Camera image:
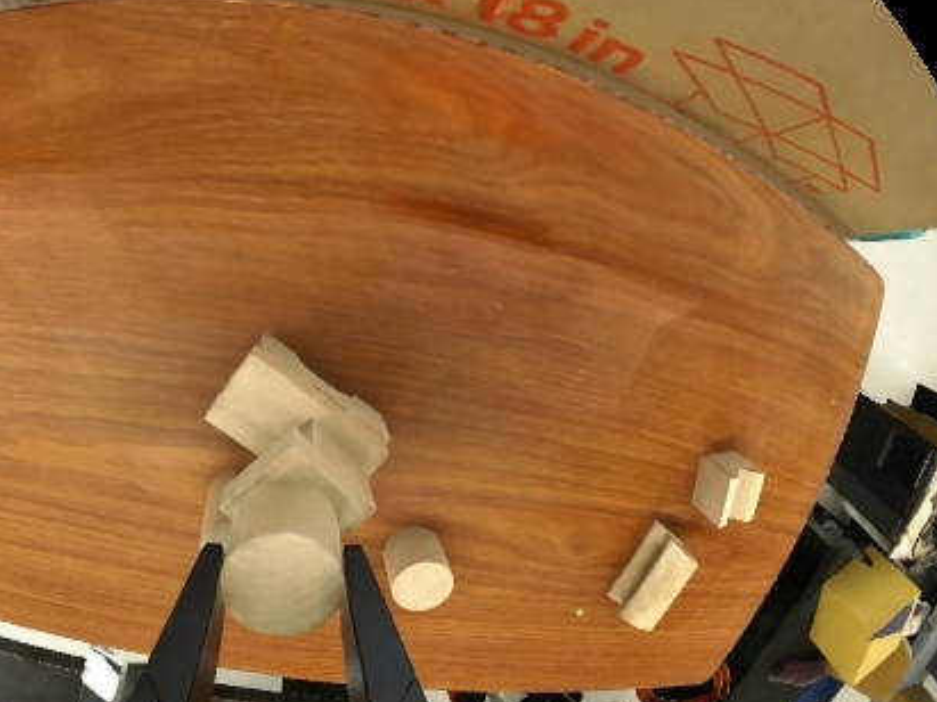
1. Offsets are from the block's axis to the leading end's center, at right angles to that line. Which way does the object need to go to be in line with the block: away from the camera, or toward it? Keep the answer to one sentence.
It needs to go toward the camera.
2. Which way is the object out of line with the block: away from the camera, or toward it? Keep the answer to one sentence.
It is out of line away from the camera.
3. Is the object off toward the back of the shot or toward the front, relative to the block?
Toward the back
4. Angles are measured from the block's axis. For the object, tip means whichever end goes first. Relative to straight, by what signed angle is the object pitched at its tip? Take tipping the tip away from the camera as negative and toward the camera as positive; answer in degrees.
-4°
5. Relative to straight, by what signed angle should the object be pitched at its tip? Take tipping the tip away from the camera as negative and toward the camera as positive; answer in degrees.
+4°
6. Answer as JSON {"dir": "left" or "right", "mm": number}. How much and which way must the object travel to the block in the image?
{"dir": "right", "mm": 2}
